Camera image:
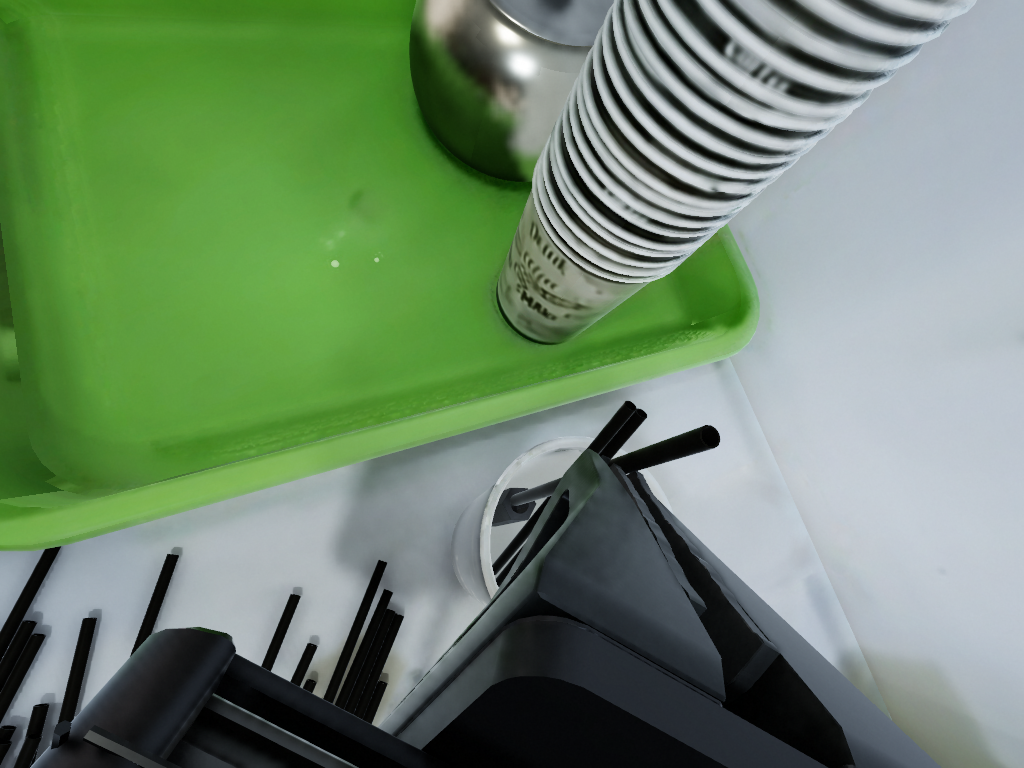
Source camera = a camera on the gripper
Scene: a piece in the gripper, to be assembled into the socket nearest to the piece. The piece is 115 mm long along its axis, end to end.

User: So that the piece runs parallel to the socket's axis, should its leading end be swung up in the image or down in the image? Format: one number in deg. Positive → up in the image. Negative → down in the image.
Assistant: 0

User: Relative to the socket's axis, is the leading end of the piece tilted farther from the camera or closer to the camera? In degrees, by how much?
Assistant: 0°

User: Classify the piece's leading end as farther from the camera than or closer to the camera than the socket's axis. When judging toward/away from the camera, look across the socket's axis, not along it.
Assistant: closer

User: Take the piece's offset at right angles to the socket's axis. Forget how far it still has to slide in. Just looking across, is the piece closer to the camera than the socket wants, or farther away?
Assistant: closer
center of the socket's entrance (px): [519, 503]
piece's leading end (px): [515, 500]
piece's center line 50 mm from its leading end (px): [566, 483]
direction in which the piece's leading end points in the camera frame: [-0.29, 0.30, 0.91]
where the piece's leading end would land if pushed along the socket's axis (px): [513, 500]
